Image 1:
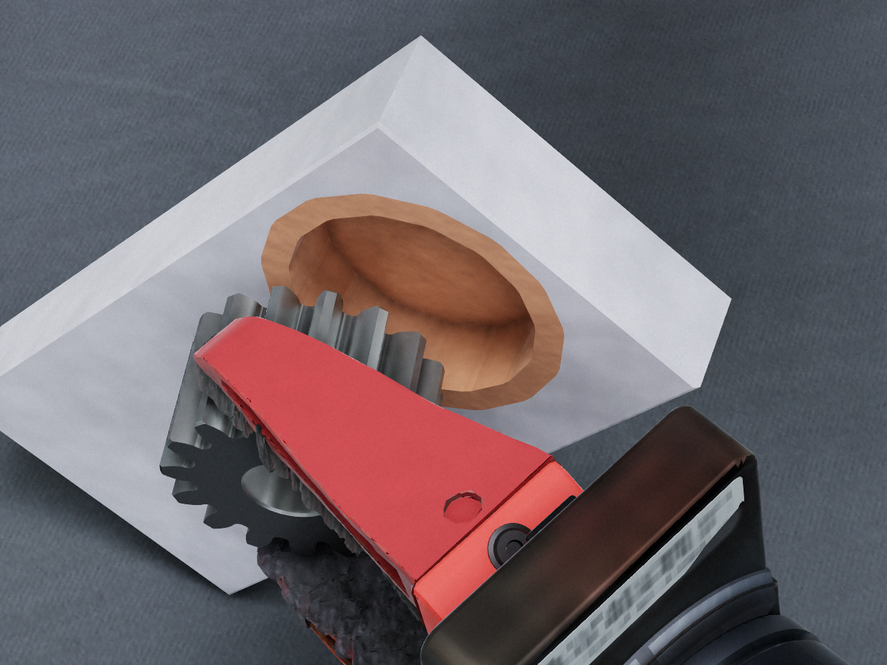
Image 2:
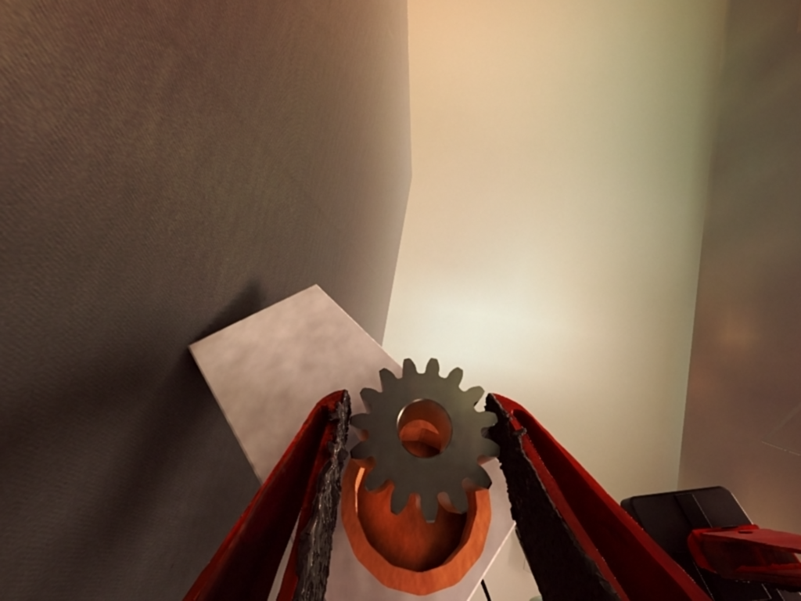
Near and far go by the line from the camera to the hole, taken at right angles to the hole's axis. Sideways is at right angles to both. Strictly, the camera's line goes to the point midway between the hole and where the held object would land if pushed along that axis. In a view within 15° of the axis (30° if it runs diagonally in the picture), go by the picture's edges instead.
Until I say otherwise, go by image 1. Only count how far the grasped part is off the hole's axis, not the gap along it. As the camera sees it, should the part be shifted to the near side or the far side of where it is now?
the near side

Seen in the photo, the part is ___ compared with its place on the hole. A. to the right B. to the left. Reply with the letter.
B

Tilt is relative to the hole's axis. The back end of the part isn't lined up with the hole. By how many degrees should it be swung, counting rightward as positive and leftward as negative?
-10°

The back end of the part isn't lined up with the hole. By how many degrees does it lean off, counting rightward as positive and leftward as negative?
+10°
